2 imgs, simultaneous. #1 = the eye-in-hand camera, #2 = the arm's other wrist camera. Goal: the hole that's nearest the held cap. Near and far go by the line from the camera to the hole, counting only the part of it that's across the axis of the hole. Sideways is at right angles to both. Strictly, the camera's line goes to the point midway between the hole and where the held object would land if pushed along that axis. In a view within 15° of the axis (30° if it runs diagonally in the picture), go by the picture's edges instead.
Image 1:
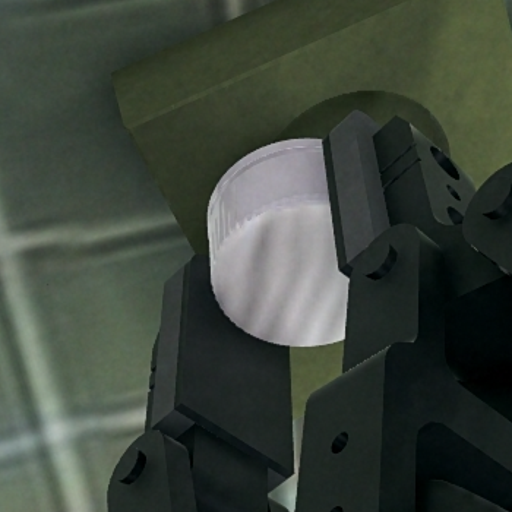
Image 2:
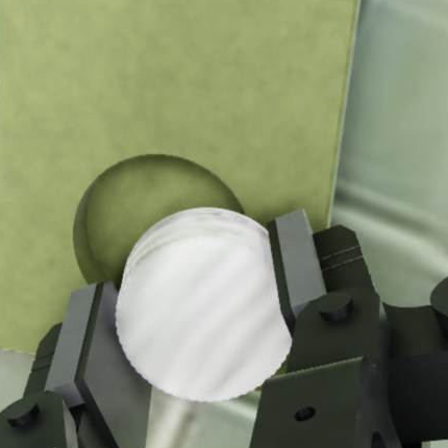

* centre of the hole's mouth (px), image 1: [355, 179]
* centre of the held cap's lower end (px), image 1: [301, 216]
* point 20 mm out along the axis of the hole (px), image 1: [389, 246]
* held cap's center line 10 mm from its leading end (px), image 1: [307, 253]
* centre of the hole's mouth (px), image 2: [161, 243]
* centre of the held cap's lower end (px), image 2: [207, 288]
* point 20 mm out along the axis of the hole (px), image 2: [136, 279]
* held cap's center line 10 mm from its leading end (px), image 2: [206, 309]
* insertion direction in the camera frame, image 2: [0.20, -0.34, 0.92]
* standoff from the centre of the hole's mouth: 8.6 mm
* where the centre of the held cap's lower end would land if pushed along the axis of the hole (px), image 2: [215, 272]
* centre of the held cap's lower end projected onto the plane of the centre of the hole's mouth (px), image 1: [289, 188]
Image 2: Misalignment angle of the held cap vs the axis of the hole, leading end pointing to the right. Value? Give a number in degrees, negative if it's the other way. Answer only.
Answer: -8
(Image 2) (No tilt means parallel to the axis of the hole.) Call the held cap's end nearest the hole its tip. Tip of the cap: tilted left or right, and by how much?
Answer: Left by 8°
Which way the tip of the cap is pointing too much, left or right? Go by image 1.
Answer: It points too much to the right.
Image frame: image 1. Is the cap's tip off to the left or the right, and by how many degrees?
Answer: The right, 9°
